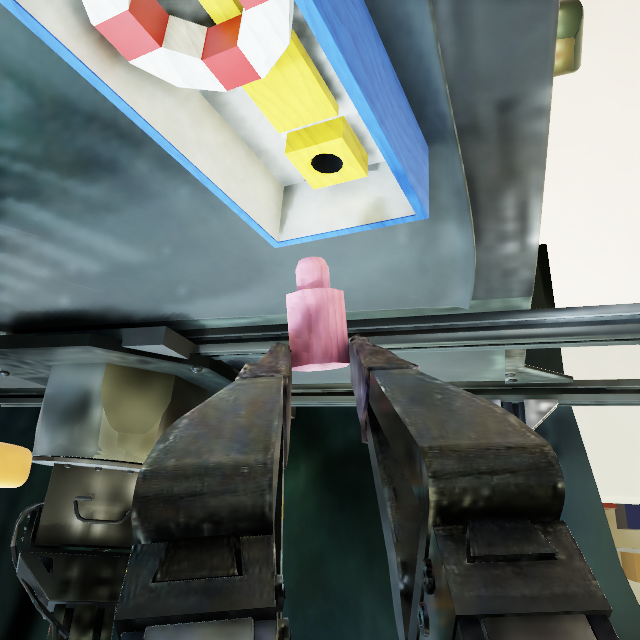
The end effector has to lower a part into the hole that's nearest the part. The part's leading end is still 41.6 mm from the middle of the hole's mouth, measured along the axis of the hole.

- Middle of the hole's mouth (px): [326, 165]
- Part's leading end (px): [311, 260]
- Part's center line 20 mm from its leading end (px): [316, 324]
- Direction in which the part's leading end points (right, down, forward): [-0.08, -0.98, 0.21]
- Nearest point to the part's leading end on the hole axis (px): [318, 272]
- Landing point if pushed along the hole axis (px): [320, 150]

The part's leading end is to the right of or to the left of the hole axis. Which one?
Left

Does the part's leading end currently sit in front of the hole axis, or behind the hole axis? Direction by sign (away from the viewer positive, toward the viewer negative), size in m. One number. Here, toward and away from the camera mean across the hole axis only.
-0.008

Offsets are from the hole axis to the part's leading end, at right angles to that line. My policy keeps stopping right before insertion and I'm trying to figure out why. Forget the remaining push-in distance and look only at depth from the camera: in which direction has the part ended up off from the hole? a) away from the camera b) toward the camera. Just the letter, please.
b

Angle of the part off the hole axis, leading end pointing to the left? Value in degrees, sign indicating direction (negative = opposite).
9.0

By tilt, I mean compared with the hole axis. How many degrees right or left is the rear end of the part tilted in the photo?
9.0° right.

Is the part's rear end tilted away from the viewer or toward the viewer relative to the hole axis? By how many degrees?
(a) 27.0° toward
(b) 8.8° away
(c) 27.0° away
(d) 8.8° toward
b
